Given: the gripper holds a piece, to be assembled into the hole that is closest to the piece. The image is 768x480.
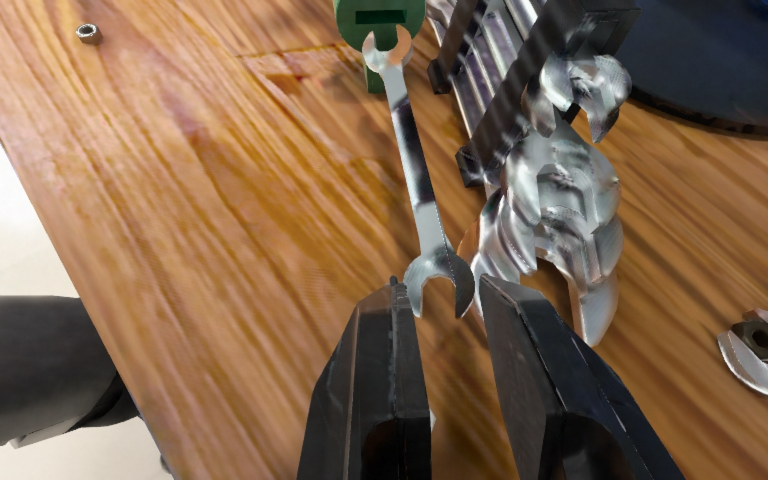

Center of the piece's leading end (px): [384, 31]
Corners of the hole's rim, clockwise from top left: [355, 10], [407, 9], [405, 22], [355, 24]
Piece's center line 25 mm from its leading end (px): [397, 89]
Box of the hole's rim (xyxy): [355, 9, 407, 24]
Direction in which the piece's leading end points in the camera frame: [-0.17, -0.92, 0.35]
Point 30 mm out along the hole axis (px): [395, 77]
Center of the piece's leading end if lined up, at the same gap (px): [384, 31]
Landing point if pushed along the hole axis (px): [380, 16]
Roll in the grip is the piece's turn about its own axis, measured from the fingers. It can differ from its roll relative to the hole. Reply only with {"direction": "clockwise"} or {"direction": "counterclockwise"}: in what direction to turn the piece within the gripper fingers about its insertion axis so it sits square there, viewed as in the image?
{"direction": "clockwise"}
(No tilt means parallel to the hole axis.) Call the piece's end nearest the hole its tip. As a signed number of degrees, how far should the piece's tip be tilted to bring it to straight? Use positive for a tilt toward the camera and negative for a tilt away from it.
-6°
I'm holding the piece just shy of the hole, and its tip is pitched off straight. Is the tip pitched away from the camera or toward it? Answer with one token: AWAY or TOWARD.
TOWARD
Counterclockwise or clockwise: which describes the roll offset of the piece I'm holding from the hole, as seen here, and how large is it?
Counterclockwise, 18°.
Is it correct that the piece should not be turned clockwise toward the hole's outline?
No
